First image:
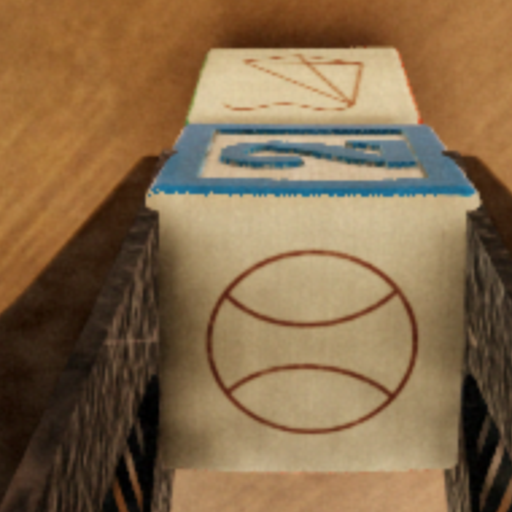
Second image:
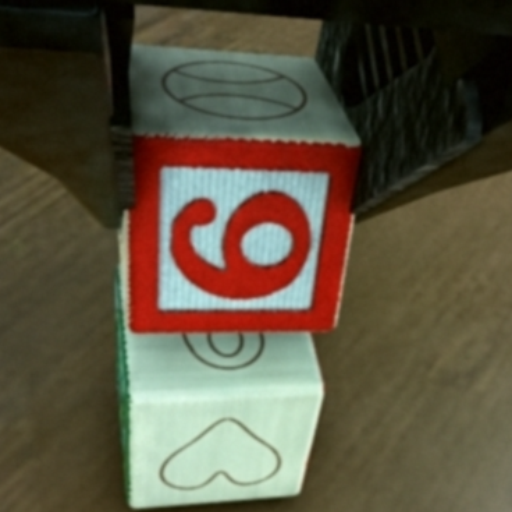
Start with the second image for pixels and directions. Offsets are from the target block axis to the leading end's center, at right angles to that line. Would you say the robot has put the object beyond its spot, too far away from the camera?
Yes
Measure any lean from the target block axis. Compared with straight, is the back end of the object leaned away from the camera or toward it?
Away from the camera
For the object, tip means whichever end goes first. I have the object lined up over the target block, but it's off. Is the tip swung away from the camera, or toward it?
Toward the camera.
